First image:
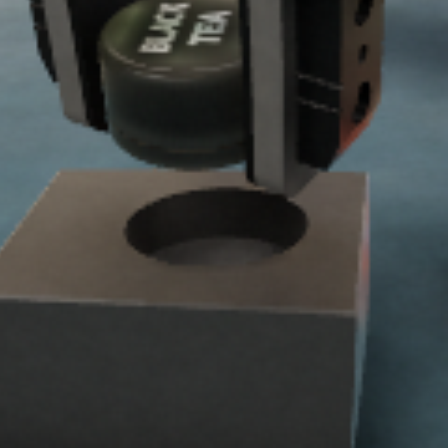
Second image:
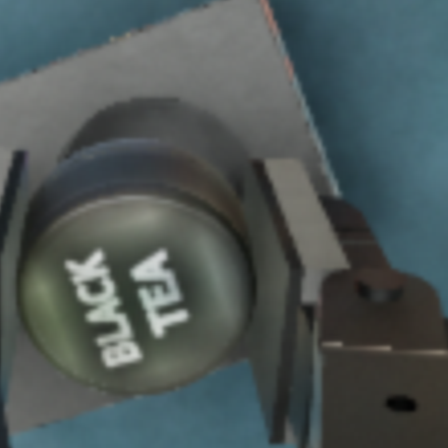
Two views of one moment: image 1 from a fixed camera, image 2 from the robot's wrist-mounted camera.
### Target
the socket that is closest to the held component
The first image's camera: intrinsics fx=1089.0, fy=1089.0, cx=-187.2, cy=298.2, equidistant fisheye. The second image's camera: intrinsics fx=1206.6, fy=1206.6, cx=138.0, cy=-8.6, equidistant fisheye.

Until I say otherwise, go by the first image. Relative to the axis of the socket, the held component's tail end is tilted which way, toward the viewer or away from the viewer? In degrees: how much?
14.1° toward

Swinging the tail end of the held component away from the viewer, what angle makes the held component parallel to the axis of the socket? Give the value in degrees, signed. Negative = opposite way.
14.1

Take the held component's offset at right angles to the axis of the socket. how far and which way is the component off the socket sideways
1.3 mm left
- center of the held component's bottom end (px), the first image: [200, 116]
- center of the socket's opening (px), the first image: [216, 224]
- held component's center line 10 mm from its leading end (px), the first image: [194, 62]
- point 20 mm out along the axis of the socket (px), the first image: [207, 110]
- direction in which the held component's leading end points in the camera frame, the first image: [0.28, 0.74, 0.61]
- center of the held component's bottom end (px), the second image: [135, 243]
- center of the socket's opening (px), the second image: [154, 202]
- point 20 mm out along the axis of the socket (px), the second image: [138, 231]
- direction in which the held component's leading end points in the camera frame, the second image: [-0.01, -0.23, 0.97]
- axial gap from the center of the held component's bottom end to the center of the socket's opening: 1.95 cm
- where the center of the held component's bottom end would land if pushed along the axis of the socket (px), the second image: [151, 214]
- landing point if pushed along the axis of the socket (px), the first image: [208, 227]

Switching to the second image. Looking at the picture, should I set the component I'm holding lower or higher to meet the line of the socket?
higher

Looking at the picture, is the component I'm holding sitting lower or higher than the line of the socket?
lower

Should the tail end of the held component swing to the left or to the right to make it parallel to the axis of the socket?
left

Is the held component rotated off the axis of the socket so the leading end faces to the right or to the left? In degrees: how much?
7.2° left
